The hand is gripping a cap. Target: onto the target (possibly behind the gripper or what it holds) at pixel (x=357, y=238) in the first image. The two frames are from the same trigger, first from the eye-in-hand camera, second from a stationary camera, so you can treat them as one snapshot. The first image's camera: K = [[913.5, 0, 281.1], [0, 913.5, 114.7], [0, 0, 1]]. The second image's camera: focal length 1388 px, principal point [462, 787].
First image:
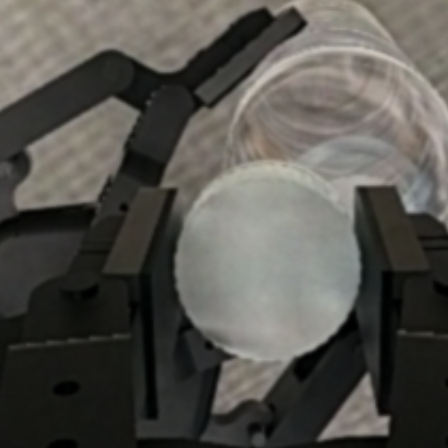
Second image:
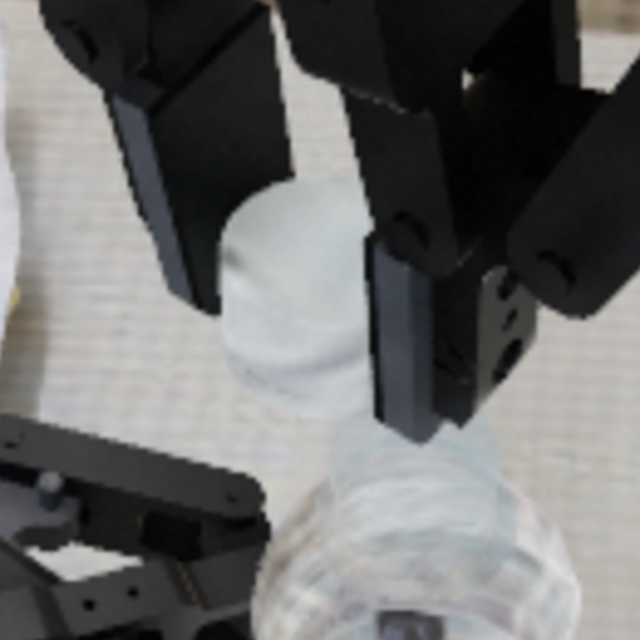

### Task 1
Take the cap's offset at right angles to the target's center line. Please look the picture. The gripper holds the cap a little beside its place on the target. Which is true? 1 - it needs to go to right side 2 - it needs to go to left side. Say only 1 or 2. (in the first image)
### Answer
1

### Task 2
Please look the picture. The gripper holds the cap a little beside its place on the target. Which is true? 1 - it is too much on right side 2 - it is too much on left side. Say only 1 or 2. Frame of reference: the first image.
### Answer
2

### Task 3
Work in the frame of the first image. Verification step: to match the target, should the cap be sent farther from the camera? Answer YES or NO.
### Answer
YES

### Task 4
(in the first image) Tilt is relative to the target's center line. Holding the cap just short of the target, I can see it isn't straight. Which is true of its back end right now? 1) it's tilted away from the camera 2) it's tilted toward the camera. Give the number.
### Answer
2
